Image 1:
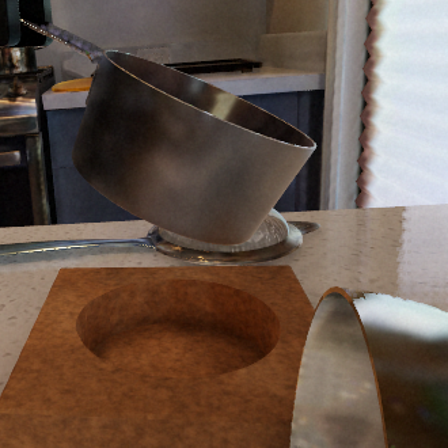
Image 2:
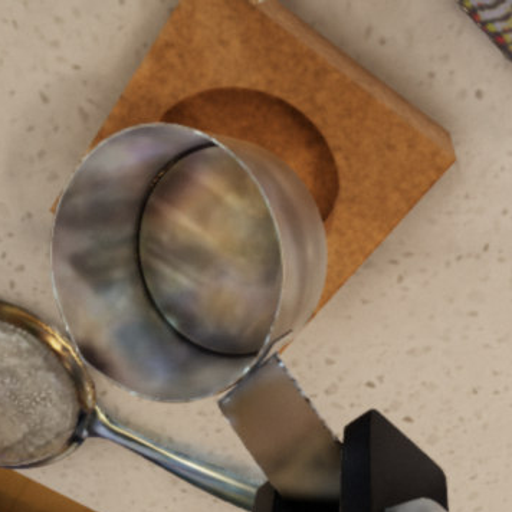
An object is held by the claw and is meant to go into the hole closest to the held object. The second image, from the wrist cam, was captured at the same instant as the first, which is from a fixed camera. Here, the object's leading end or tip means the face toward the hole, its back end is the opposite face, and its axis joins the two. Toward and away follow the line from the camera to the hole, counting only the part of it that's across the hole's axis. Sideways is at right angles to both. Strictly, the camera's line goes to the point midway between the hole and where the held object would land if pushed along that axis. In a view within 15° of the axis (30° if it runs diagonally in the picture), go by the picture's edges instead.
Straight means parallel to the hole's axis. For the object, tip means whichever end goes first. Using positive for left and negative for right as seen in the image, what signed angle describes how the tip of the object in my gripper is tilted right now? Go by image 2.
-25.4°
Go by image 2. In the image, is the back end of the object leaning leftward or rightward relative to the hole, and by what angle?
Leftward, 25.4°
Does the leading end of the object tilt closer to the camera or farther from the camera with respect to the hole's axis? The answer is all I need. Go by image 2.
Farther
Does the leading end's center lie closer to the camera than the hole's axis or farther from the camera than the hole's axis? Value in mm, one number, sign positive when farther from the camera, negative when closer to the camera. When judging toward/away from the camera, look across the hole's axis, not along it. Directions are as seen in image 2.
-2.4
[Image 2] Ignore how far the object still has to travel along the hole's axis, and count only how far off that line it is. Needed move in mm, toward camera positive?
-2.4 mm
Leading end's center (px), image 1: [160, 191]
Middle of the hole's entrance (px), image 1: [174, 319]
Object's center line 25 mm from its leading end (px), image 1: [203, 104]
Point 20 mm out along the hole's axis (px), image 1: [171, 255]
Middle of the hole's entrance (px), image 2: [237, 189]
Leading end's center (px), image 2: [226, 251]
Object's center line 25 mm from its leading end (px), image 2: [164, 264]
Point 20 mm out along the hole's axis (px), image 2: [224, 219]
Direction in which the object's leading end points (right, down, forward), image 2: [0.43, -0.12, 0.89]
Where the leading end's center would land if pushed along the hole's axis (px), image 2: [251, 186]
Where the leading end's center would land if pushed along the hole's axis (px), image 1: [165, 325]
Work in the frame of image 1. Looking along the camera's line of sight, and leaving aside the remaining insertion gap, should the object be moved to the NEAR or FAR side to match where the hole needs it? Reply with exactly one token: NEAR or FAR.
FAR
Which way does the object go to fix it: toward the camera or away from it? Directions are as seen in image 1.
Away from the camera, 3.0 mm.
